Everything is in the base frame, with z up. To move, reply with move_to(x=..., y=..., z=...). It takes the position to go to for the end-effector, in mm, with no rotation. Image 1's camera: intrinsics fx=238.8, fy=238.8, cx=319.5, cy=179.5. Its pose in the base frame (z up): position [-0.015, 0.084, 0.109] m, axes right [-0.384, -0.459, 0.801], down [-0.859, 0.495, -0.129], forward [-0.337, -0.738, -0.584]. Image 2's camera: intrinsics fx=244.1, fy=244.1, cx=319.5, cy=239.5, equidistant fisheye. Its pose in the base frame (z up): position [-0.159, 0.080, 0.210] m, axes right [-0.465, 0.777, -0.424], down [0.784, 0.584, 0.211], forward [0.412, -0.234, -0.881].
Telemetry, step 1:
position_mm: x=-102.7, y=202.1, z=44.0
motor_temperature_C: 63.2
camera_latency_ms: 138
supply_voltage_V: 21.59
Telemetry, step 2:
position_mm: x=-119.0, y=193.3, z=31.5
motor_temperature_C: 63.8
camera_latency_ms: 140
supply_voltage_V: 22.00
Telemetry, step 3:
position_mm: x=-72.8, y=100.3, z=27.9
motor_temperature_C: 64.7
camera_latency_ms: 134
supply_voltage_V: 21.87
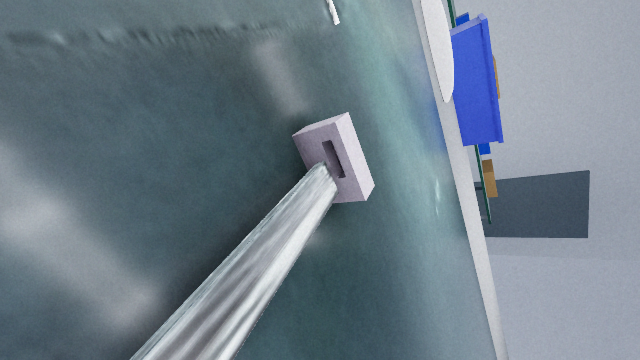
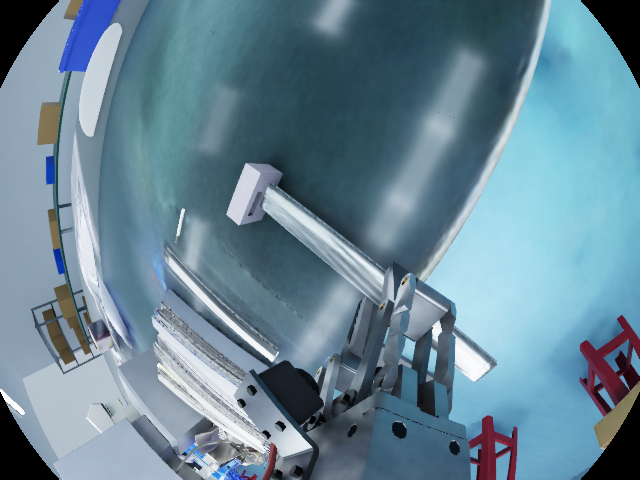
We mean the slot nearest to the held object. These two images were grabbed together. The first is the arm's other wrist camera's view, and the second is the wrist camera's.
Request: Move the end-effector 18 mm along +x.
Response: move_to(x=-54.8, y=100.3, z=27.9)

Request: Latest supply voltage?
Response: 21.87 V
